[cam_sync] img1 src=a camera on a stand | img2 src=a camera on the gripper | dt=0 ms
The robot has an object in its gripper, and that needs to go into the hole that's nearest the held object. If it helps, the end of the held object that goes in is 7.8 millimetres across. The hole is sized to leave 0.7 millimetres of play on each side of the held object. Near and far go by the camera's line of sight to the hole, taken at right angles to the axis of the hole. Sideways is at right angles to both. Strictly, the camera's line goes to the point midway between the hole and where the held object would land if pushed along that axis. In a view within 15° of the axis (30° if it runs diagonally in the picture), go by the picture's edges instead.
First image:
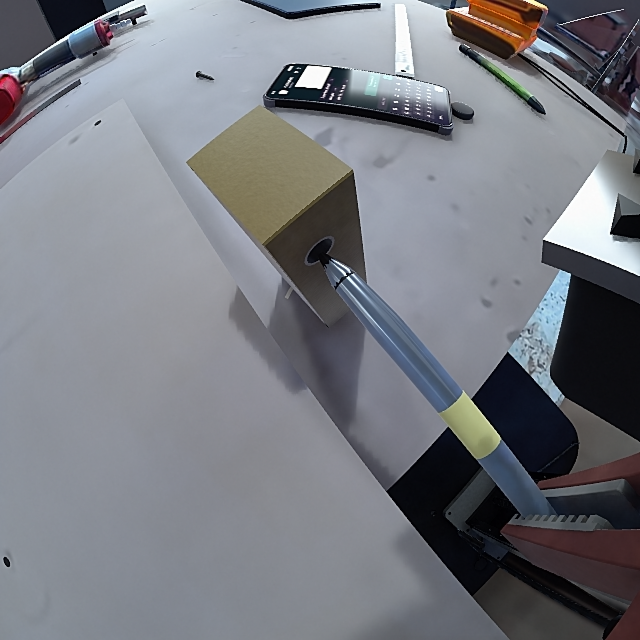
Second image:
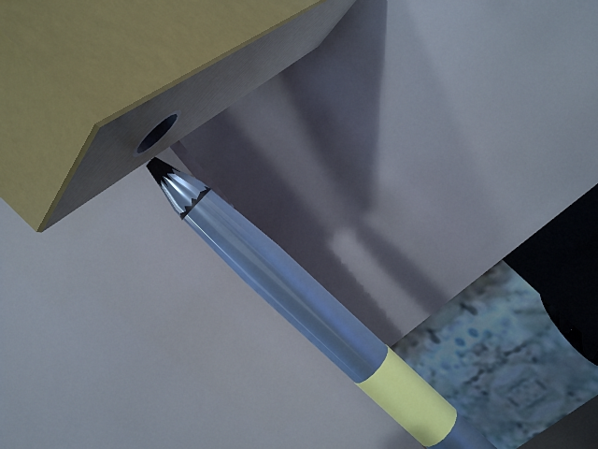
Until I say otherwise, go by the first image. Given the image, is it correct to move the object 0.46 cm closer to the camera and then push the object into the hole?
No. That move goes the wrong way. Swing the object's back end 4° closer to the camera, pivoting on its leading end. Move the object 0.46 cm farther from the camera. Then slide it straight in.
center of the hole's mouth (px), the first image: (319, 251)
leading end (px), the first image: (320, 254)
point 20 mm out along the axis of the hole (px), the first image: (368, 300)
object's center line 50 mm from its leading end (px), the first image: (446, 397)
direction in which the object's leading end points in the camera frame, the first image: [-0.64, -0.74, 0.19]
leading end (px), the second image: (150, 161)
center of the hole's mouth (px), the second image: (157, 133)
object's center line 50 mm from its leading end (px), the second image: (365, 358)
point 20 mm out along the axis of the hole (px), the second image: (240, 217)
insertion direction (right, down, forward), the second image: [-0.70, -0.71, -0.05]
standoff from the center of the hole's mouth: 0.30 cm
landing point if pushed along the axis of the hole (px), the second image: (137, 148)
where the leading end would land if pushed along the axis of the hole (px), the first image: (313, 247)
